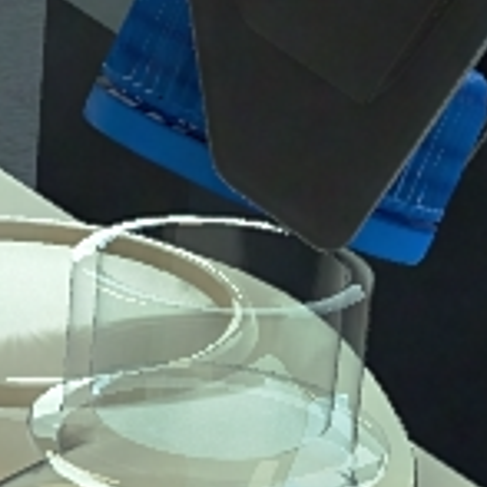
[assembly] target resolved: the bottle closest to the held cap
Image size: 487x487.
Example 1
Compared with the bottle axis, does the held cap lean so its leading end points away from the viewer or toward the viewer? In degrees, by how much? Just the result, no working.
toward, 11°
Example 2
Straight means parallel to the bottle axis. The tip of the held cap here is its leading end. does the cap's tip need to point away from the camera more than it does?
yes
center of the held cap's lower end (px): [251, 186]
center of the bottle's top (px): [223, 262]
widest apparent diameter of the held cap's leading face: 369 px
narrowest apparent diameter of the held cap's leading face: 38 px
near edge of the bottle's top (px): [217, 315]
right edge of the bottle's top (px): [375, 275]
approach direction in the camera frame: [-0.05, 0.92, 0.38]
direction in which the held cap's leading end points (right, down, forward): [-0.39, 0.90, 0.21]
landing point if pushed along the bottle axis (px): [243, 265]
